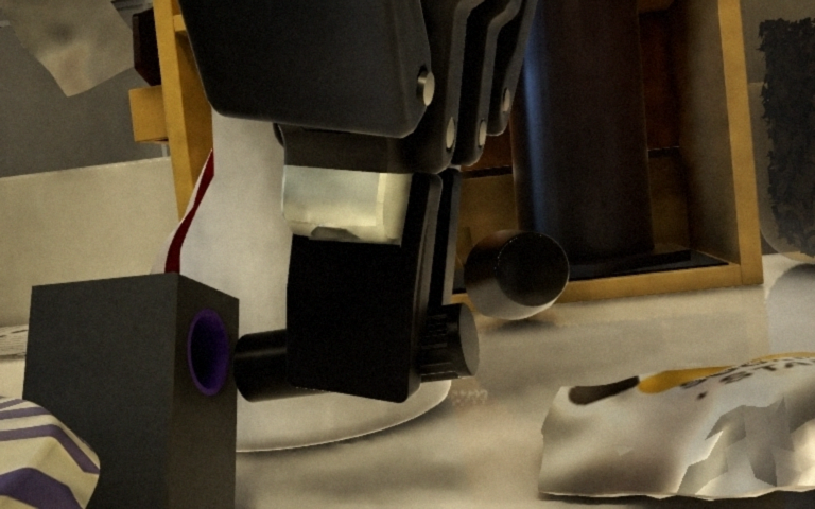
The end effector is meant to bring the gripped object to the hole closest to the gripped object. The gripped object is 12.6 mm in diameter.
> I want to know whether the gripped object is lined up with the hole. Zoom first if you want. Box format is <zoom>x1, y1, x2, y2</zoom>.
<zoom>80, 49, 540, 509</zoom>
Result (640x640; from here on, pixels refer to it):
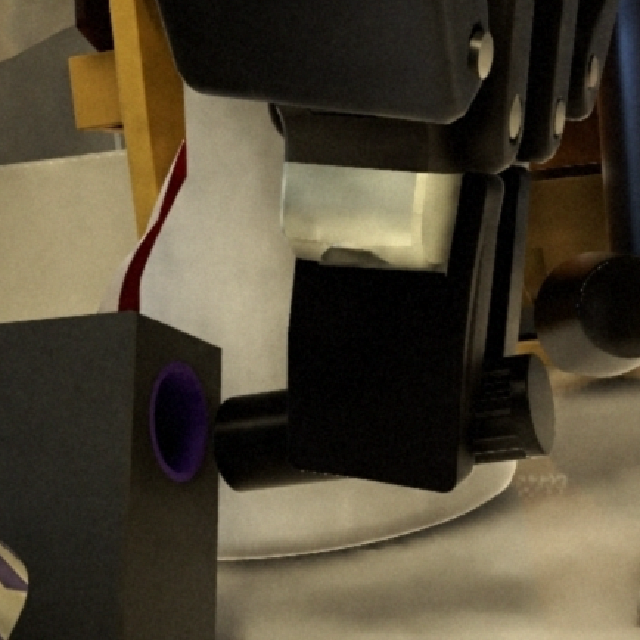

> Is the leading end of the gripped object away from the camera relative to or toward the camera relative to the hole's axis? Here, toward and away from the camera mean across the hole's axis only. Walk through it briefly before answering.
Leading end at [236, 444], hole at [180, 421]
Gap along the axis ≈ 4.6 mm
Pushed straight in, it lands at [204, 446]
Its miss has a component of 23.4 px away from the camera
Scale that way ≈ 3.61 px/mm
Offset = 23.4 / 3.61 = 6.5 mm
So: Away

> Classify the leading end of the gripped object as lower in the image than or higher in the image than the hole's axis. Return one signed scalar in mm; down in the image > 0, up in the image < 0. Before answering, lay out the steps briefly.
Leading end at [236, 444], hole at [180, 421]
Gap along the axis ≈ 4.6 mm
Pushed straight in, it lands at [204, 446]
Its miss has a component of 27.2 px down in the image
Scale that way ≈ 7.71 px/mm
Offset = 27.2 / 7.71 = 3.5 mm
So: +3.5

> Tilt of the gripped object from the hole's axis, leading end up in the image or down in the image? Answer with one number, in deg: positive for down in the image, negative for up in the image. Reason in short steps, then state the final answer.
Leading end at [236, 444]
30 mm back along its center line: [449, 416]
If it were straight, that would be at [455, 429]
The difference has a component of 13.7 px up in the image
At about 8.05 px/mm, that's 13.7 / 8.05 = 1.7 mm
Its back end leans asin(1.7 / 30) = 3° that way, so its leading end points down in the image
So: +3

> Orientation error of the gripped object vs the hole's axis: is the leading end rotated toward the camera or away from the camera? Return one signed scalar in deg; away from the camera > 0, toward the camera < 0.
+4

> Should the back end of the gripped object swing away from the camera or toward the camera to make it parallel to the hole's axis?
Away
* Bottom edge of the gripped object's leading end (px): [241, 492]
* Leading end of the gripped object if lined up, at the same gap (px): [213, 418]
